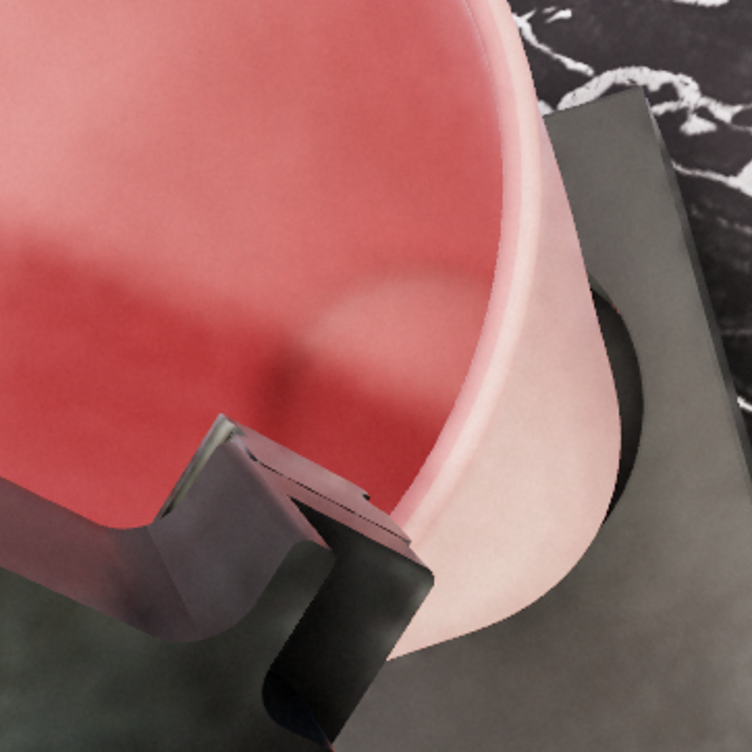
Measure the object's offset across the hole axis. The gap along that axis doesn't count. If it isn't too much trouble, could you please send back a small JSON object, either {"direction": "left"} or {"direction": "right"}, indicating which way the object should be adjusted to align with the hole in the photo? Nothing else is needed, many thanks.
{"direction": "left"}
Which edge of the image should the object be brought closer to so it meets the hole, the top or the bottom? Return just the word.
top
